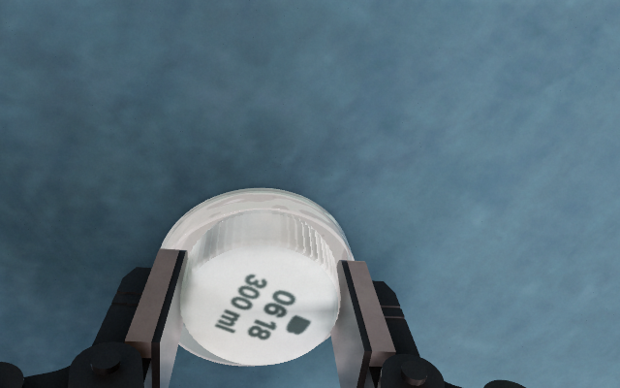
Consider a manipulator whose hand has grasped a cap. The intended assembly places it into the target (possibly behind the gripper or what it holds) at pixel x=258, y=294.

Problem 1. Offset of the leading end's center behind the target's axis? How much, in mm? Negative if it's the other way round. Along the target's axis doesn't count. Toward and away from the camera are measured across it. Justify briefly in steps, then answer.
Leading end at [261, 268], target at [258, 294]
Gap along the axis ≈ 2.4 mm
Pushed straight in, it lands at [261, 263]
Its miss has a component of 30.7 px toward the viewer
Scale that way ≈ 2.69 px/mm
Offset = 30.7 / 2.69 = 11.4 mm
Final answer: -11.4

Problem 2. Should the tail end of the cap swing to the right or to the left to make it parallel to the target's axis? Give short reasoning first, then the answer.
Leading end at [261, 268]
10 mm back along its center line: [261, 292]
If it were straight, that would be at [264, 292]
The difference has a component of 3.3 px to the left
At about 3.84 px/mm, that's 3.3 / 3.84 = 0.9 mm
Its tail end leans asin(0.9 / 10) = 5° that way, so its leading end points to the right
Final answer: Right

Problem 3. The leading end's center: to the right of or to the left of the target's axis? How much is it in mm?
Right, 1.8 mm

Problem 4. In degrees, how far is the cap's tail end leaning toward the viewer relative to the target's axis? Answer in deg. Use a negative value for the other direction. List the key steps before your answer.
Leading end at [261, 268]
10 mm back along its center line: [261, 292]
If it were straight, that would be at [264, 292]
The difference has a component of 0.8 px toward the viewer
At about 2.91 px/mm, that's 0.8 / 2.91 = 0.3 mm
Its tail end leans asin(0.3 / 10) = 2° that way, so its leading end points away from the viewer
Final answer: 2
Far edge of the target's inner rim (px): [266, 362]
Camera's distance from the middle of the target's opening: 15.4 cm
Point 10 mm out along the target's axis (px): [261, 318]
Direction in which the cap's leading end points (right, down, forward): [-0.07, -0.49, 0.87]
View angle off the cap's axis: 37°
